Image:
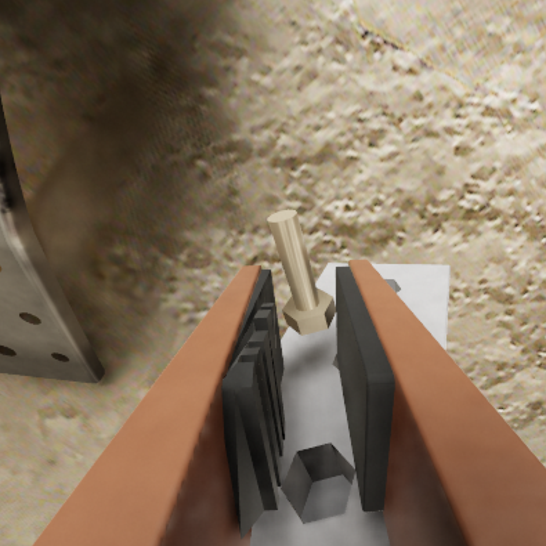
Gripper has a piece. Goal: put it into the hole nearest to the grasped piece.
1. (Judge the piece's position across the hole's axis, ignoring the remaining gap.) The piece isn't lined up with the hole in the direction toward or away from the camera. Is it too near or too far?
Too far
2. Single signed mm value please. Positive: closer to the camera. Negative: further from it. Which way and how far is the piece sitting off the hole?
-2
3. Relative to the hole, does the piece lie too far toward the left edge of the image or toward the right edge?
It lies too far toward the left edge.
